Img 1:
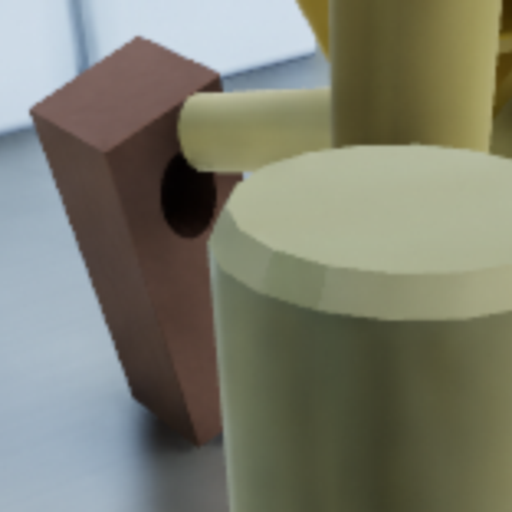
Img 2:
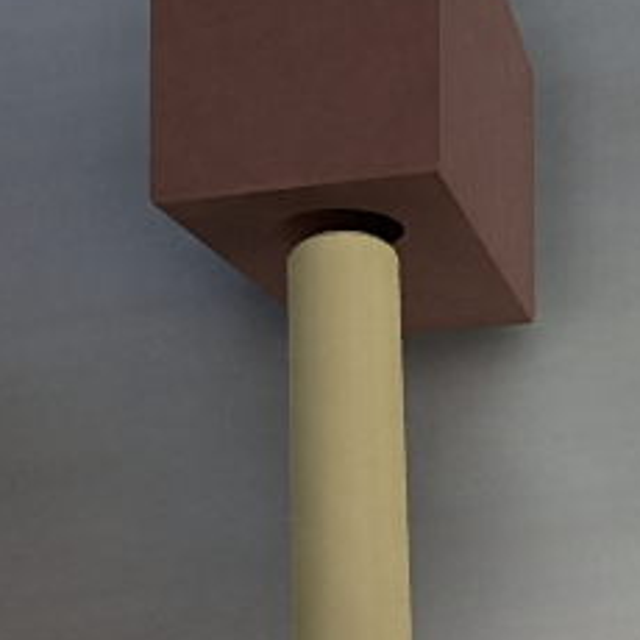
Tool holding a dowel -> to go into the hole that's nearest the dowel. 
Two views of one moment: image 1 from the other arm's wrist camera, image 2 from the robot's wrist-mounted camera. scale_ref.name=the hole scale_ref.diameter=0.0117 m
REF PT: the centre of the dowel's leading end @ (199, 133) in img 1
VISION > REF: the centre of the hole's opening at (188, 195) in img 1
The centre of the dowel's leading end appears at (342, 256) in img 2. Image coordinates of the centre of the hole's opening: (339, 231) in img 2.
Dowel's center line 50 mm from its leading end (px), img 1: (370, 132)
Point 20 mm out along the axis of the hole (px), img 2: (339, 453)
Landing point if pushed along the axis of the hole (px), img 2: (342, 195)

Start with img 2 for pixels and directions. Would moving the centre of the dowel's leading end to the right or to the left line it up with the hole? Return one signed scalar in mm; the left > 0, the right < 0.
0

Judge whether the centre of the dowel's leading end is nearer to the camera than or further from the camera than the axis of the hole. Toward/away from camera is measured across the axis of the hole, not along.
Nearer

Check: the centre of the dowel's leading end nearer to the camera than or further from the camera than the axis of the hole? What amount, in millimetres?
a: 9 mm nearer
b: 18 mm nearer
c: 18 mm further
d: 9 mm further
a

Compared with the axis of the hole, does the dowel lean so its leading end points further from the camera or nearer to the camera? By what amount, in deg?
Further, 10.4°

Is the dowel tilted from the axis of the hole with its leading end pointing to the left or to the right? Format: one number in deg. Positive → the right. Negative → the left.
-1.2

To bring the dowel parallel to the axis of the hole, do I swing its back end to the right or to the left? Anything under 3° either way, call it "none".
none
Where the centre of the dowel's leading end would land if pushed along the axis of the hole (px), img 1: (185, 125)
